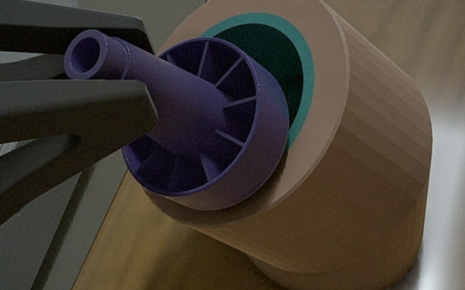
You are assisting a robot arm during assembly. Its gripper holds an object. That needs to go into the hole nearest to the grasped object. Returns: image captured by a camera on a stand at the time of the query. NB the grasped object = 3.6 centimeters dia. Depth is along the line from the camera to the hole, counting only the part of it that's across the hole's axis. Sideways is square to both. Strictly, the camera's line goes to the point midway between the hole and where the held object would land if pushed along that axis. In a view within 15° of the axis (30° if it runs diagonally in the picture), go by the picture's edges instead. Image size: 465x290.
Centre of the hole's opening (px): [231, 100]
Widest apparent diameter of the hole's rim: 168 px
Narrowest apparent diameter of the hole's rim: 123 px
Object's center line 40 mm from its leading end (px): [116, 74]
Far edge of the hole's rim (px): [180, 70]
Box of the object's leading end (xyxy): [162, 66, 292, 210]
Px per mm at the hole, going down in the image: 4.4
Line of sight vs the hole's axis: 43 degrees
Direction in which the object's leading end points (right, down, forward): [0.56, 0.27, 0.78]
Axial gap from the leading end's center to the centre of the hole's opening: 2 mm
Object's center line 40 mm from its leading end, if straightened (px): [108, 68]
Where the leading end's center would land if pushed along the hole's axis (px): [229, 140]
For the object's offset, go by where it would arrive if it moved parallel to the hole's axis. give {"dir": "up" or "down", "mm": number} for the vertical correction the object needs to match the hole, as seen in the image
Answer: {"dir": "up", "mm": 8}
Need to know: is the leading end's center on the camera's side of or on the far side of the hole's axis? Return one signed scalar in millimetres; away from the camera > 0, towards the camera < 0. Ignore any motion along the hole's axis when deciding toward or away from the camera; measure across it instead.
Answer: -6
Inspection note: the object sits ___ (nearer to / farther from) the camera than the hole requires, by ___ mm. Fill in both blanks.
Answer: Nearer to, 6 mm
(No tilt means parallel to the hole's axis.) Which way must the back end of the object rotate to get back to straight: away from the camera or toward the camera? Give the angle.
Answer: Away from the camera, 4°
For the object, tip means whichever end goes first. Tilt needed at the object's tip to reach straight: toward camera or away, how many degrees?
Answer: Toward, 4°
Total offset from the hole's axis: 10 mm
